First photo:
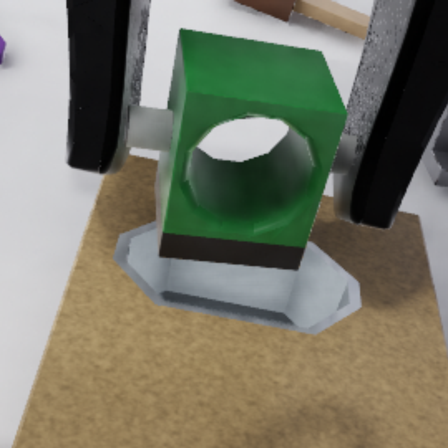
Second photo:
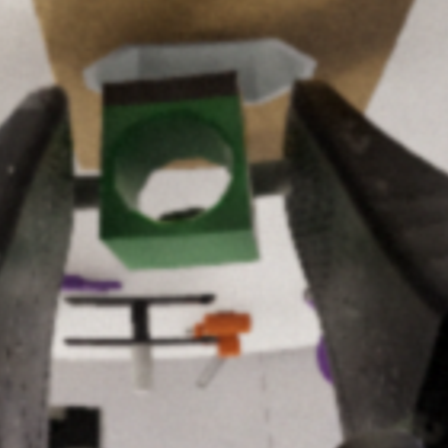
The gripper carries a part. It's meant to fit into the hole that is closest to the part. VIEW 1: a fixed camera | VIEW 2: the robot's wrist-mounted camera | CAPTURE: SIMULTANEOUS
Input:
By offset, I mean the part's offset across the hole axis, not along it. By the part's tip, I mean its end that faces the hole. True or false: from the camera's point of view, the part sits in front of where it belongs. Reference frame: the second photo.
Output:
True
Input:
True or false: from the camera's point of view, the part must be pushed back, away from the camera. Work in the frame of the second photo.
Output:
True
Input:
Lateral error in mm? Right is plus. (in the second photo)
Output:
-4.0 mm
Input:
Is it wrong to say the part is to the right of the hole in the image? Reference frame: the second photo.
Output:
Yes
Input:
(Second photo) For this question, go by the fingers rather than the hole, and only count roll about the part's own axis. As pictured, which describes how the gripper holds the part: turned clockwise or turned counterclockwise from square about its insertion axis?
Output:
It's held turned counterclockwise from square.
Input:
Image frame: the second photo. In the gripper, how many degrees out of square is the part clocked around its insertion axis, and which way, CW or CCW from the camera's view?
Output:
9° CCW
